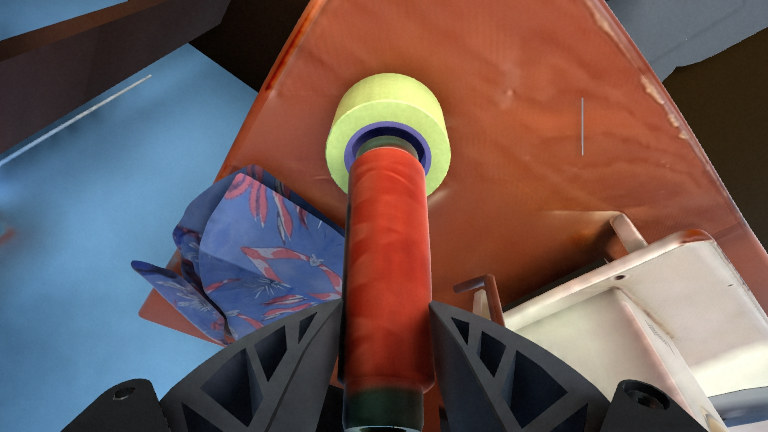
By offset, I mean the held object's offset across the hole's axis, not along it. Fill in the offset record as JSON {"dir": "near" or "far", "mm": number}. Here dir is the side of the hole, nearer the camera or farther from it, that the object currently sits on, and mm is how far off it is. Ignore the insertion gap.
{"dir": "near", "mm": 2.2}
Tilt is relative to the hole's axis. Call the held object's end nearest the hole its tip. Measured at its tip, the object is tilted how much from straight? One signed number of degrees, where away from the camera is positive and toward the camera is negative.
-7°
